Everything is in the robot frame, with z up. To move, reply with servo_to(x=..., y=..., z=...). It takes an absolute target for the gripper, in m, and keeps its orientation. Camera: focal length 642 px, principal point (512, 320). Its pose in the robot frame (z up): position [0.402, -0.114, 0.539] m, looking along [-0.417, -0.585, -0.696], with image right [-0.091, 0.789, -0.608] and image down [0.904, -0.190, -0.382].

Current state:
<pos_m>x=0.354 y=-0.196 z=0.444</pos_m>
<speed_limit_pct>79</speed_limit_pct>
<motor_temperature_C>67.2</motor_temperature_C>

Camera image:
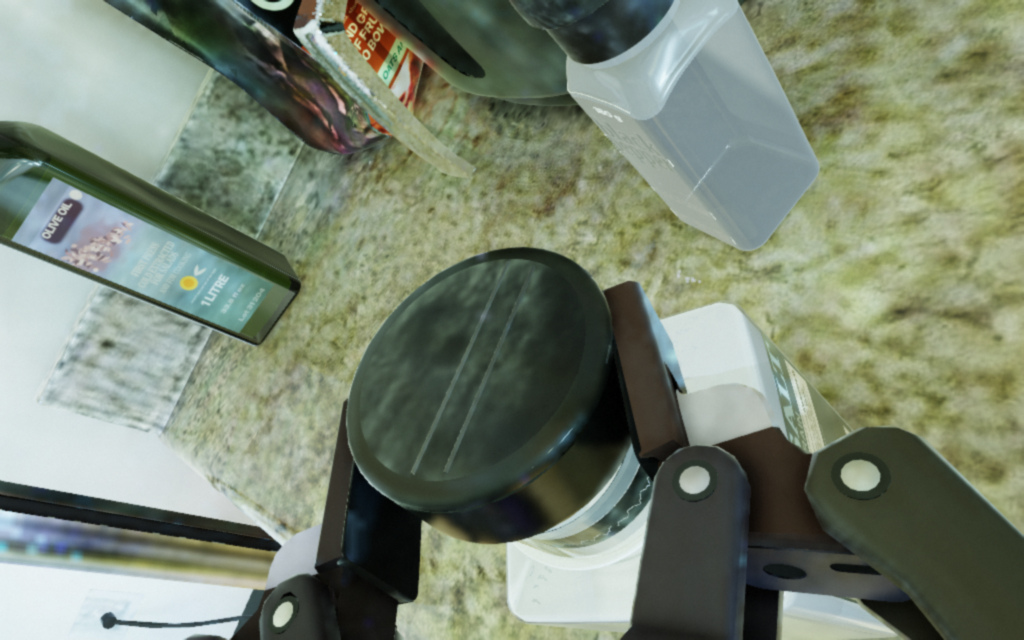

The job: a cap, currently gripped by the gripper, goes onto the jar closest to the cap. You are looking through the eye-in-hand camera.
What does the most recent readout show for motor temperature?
67.2 C
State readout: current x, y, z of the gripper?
x=0.354 y=-0.196 z=0.444
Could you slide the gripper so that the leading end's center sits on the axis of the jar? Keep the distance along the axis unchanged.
servo_to(x=0.354, y=-0.196, z=0.444)
